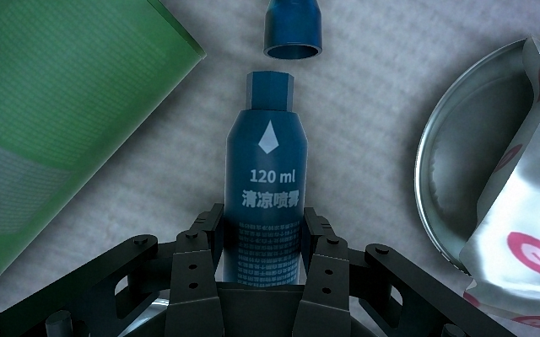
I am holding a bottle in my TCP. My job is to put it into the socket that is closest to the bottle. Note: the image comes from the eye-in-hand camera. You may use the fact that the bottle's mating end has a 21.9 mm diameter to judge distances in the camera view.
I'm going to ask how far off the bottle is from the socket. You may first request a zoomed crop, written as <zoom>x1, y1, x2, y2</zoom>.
<zoom>140, 30, 370, 260</zoom>
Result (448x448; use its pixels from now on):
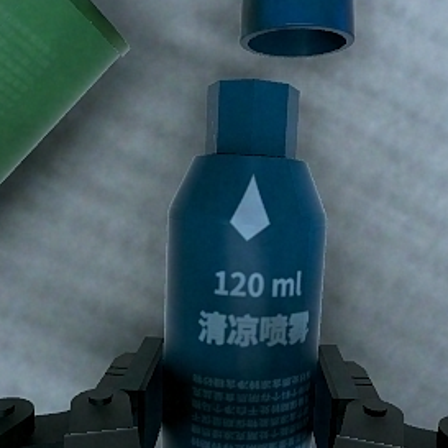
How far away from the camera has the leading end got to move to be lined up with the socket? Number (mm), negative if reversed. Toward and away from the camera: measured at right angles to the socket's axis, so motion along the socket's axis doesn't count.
1
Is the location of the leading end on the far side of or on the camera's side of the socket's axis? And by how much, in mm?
1 mm to the camera's side
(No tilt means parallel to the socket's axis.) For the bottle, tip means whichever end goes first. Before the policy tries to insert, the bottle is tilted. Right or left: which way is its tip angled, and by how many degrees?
Right, 3 degrees
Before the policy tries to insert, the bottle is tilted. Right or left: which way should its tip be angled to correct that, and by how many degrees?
Left, 3 degrees
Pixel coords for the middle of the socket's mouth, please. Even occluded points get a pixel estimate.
(296, 43)
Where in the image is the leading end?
(253, 88)
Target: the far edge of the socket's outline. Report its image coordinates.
(294, 56)
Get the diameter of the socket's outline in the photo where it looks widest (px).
98
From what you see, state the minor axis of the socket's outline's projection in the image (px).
28
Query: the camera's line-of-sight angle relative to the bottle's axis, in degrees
79
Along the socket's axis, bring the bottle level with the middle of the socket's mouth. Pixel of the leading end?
(253, 43)
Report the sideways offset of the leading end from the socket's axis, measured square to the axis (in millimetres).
11
